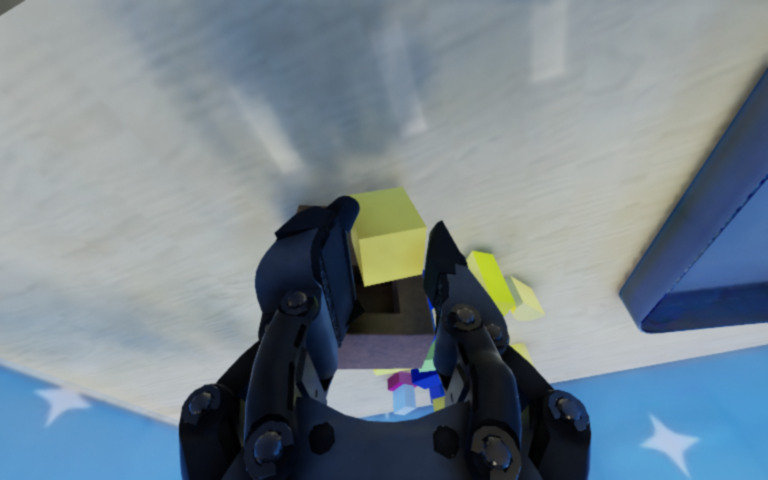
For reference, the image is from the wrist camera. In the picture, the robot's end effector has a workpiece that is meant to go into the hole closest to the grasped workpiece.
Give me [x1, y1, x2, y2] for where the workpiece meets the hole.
[270, 180, 440, 350]
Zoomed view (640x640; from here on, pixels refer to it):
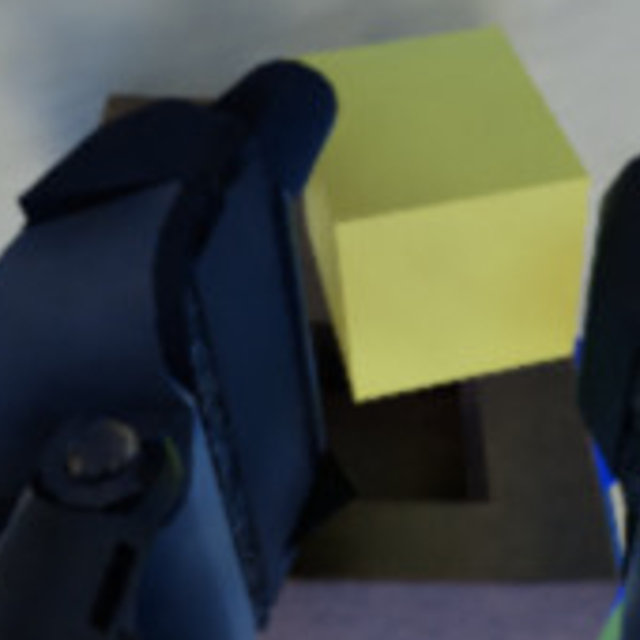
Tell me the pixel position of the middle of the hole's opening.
(383, 405)
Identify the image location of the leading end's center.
(432, 288)
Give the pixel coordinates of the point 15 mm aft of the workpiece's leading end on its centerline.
(430, 201)
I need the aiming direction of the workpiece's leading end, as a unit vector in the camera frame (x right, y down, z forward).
[0.02, 0.74, 0.67]
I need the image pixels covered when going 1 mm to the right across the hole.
6.9
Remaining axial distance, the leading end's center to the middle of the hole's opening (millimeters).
24.2 mm
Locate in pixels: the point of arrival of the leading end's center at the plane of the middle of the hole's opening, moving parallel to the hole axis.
(415, 405)
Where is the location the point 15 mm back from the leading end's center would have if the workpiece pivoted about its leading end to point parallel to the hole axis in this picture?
(444, 201)
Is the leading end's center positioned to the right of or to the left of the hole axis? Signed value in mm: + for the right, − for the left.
4.7
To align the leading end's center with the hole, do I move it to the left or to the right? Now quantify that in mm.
4.7 mm left
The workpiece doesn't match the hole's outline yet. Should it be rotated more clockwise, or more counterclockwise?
It should be rotated more clockwise.
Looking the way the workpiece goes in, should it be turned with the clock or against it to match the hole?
With it
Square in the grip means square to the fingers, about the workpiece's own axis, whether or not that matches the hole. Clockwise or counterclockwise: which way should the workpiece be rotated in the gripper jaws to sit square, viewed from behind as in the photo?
Clockwise
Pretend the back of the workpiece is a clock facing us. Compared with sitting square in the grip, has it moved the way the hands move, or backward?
It has moved backward, 17°.
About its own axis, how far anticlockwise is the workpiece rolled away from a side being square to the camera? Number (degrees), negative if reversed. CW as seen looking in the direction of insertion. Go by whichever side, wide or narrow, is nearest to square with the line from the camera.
14
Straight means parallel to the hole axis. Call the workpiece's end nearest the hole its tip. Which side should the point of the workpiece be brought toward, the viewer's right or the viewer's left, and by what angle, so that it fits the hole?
The viewer's left, 7°
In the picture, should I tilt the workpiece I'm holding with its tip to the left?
Yes
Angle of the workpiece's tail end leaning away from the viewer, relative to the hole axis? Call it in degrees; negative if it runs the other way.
-1
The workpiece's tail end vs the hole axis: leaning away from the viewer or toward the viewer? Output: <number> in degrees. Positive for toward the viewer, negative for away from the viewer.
1
